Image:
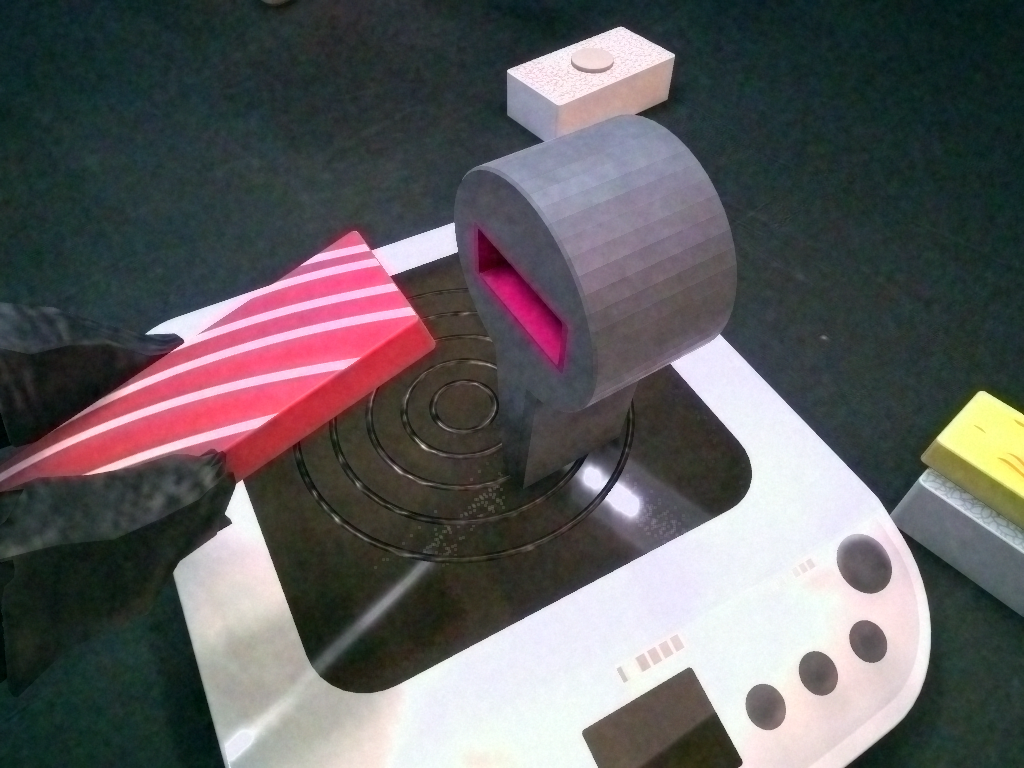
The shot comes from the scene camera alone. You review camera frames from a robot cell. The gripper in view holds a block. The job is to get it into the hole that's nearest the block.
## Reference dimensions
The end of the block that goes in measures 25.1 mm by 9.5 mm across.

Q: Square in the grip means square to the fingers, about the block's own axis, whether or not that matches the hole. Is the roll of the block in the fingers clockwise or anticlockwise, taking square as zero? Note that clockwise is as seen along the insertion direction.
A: Clockwise
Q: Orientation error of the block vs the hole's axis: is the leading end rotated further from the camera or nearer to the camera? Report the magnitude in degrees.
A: Nearer, 12°
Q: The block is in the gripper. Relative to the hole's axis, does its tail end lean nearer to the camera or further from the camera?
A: Further
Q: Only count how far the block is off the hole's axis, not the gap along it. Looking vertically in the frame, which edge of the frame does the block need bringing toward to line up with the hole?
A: The bottom edge
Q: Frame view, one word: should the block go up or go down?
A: down
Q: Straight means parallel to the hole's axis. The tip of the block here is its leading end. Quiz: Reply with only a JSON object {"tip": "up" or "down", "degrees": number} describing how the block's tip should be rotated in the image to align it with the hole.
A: {"tip": "down", "degrees": 11}
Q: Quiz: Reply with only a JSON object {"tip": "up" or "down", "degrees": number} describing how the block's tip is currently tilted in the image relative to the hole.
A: {"tip": "up", "degrees": 11}
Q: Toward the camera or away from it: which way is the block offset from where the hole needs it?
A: Away
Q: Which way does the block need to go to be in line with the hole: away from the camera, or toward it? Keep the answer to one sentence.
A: It needs to go toward the camera.
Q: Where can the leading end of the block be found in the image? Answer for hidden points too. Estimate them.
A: (397, 285)
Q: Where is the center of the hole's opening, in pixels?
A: (517, 296)
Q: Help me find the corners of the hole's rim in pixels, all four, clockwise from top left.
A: (477, 227), (562, 323), (557, 367), (478, 273)
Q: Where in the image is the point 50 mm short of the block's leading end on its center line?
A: (152, 451)
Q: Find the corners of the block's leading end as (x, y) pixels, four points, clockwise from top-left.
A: (355, 227), (423, 316), (440, 345), (375, 258)
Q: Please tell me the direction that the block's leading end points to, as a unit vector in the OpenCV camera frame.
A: [0.81, -0.57, 0.10]
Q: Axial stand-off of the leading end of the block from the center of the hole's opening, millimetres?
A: 17.5 mm
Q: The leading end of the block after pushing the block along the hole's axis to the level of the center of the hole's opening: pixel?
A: (482, 250)
